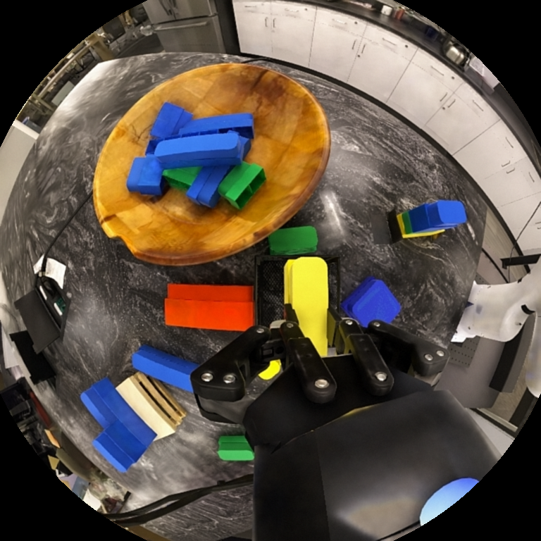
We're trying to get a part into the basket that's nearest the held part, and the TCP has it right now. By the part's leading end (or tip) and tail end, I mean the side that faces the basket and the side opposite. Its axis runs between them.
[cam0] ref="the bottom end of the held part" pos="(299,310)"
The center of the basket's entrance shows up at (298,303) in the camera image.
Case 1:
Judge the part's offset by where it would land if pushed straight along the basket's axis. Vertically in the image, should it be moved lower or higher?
Higher

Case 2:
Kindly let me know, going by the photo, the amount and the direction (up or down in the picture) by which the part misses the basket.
Down, 5.8 mm

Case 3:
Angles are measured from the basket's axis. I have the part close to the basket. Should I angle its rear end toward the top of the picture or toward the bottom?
Bottom

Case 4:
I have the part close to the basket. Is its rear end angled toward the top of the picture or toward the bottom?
Top

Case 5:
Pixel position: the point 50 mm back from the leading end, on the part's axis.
(308,315)

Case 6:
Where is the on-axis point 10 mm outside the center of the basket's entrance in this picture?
(299,304)

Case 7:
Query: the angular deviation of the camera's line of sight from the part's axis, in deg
10 deg

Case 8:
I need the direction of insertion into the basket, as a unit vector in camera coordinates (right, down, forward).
[0.02, 0.05, 1.00]

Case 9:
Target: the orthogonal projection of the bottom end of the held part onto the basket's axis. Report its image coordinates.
(300,305)
